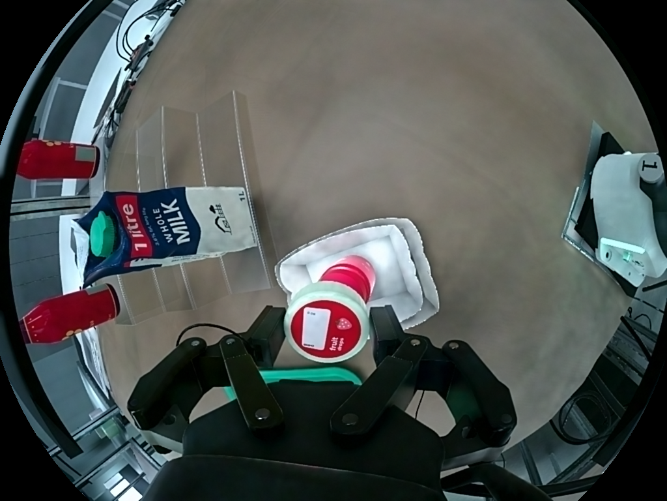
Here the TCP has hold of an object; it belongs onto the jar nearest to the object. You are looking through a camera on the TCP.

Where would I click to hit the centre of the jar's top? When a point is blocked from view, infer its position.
(337, 298)

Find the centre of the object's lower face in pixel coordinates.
(327, 317)

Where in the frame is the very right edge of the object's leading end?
(367, 316)

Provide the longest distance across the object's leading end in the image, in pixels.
79 px

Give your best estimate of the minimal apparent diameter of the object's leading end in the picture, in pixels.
68 px

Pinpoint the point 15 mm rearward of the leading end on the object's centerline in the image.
(326, 329)

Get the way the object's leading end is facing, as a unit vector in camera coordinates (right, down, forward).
[0.04, -0.25, 0.97]

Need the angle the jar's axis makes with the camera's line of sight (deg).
24.3°

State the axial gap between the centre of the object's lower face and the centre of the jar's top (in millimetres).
48.0 mm

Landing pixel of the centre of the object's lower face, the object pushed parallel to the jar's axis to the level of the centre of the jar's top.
(342, 295)

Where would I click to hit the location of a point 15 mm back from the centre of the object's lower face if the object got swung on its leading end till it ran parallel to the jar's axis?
(321, 326)

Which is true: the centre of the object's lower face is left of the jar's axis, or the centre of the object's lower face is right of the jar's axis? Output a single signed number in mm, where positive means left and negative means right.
-5.0

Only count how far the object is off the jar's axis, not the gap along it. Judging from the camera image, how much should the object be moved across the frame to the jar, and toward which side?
5.0 mm toward the left

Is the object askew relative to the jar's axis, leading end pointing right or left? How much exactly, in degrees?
Left, 12.5°

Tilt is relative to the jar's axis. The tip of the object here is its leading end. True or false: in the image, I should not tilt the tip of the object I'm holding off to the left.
True

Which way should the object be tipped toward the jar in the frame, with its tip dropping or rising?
dropping

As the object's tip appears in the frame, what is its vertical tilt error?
Tip tilted up

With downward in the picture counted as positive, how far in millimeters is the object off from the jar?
-3.8 mm

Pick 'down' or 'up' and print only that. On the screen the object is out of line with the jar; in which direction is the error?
up
